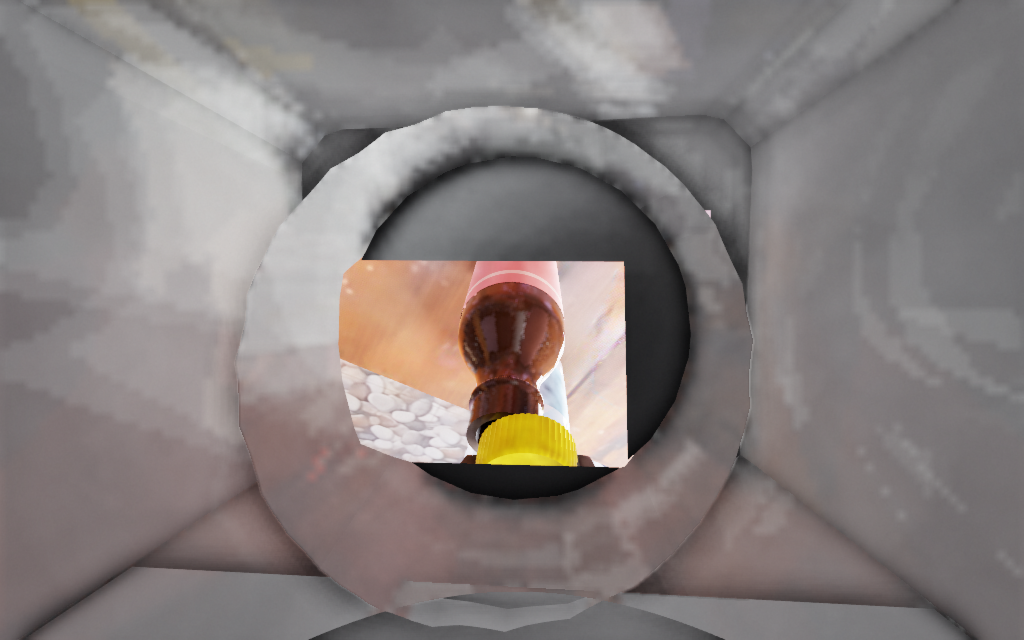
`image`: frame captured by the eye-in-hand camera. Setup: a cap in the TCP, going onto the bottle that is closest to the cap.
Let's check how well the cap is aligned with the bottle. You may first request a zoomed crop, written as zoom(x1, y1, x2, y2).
zoom(420, 360, 610, 550)
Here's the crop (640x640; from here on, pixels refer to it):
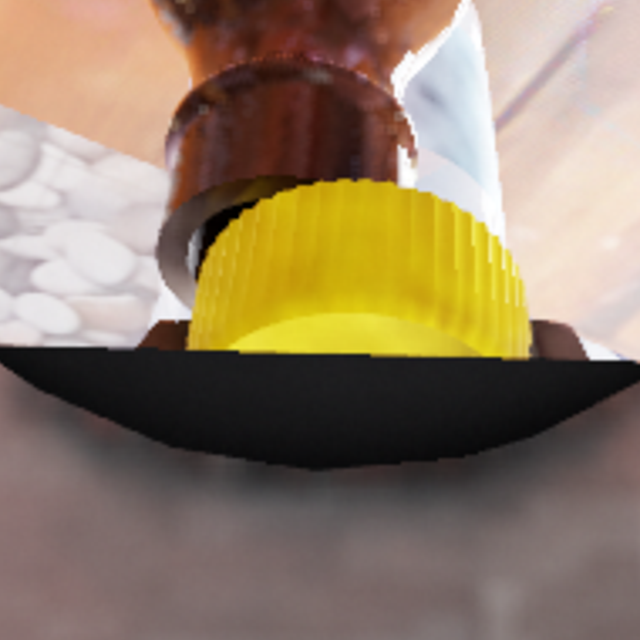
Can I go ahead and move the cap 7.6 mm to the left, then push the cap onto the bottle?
No. Tilt the cap's rear end 6° away from the viewer, pivoting on its leading end. Then make that move, and guide it straight on.
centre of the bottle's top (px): (283, 263)
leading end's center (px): (360, 302)
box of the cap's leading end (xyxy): [198, 178, 525, 412]
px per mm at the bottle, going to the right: 10.2
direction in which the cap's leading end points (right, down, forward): [0.06, -0.47, 0.88]
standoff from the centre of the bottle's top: 4.4 mm
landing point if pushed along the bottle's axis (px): (361, 264)
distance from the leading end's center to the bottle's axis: 7.6 mm
